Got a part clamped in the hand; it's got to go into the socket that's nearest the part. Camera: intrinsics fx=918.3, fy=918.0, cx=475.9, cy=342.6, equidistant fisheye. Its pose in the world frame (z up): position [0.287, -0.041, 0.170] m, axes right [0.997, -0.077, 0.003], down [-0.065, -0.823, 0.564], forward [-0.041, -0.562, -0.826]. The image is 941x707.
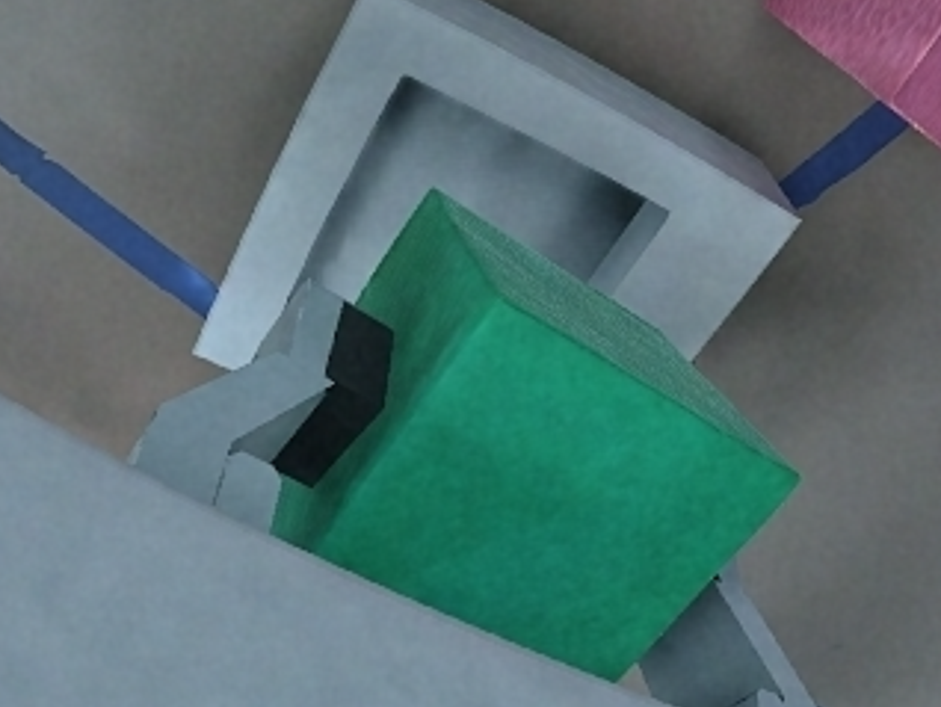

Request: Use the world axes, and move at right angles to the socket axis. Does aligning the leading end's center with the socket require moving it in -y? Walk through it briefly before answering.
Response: Move right ≈ -0.5 mm, along [1.00, -0.10, 0.00]
Move away from the camera ≈ -10.1 mm, along [-0.10, -1.00, 0.00]
y: -0.5 × -0.1 + -10.1 × -1.0 = 10.2 mm
Answer: No

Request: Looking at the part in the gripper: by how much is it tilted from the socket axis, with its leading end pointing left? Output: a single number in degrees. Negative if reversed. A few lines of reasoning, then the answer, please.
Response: Leading end at (464, 389)
50 mm back along its center line: (521, 567)
If it were straight, that would be at (461, 632)
The difference has a component of 57.5 px right
At about 8.32 px/mm, that's 57.5 / 8.32 = 6.9 mm
Its rear end leans asin(6.9 / 50) = 8° that way, so its leading end points left
Answer: 8

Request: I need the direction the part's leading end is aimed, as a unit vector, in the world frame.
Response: [-0.16, -0.20, -0.97]

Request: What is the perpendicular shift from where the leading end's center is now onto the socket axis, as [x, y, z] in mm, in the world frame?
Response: [0.5, 10.1, 0.0]

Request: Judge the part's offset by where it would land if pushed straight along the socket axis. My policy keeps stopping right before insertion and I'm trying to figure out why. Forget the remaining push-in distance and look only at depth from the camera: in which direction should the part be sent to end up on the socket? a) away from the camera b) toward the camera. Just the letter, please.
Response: b

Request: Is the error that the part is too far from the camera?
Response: Yes

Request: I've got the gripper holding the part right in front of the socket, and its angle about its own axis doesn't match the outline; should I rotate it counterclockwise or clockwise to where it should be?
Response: Rotate it 7° counterclockwise.

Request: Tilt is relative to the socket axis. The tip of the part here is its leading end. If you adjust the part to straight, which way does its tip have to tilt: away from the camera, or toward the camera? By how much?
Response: Toward the camera, 12 degrees

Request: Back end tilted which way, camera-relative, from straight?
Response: Toward the camera.

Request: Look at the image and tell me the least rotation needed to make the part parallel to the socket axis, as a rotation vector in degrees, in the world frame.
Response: [11, -9, 0]
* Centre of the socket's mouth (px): (463, 272)
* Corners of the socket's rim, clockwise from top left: (403, 71), (672, 212), (511, 433), (270, 330)
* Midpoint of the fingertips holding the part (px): (505, 428)
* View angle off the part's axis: 26°
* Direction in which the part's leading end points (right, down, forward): [-0.15, -0.37, 0.92]
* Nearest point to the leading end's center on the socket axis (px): (462, 338)
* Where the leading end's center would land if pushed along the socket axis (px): (465, 320)
